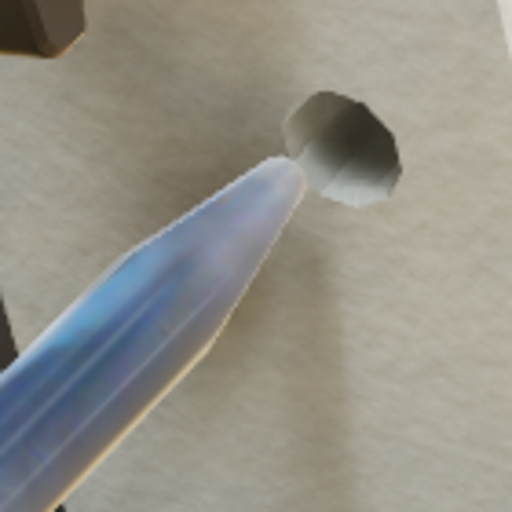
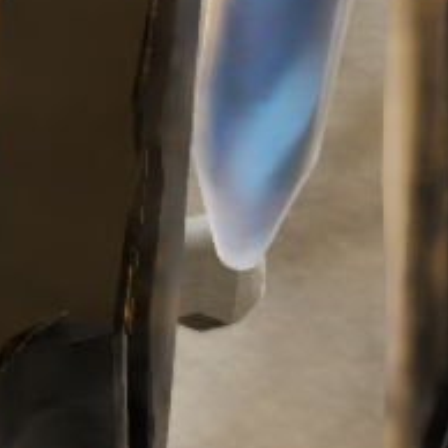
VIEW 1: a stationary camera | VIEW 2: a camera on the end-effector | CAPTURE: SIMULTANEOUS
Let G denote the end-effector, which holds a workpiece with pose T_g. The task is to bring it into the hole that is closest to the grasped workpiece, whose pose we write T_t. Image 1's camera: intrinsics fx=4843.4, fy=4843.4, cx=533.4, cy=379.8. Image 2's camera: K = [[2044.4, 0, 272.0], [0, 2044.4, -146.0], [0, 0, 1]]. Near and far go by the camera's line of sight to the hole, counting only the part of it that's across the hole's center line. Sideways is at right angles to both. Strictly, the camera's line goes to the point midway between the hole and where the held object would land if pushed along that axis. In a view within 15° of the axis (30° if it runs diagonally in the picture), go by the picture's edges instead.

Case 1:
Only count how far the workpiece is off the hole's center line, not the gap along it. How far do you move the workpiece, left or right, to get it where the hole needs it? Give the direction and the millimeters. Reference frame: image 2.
3 mm left
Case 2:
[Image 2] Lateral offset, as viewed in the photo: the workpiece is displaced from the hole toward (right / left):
Right
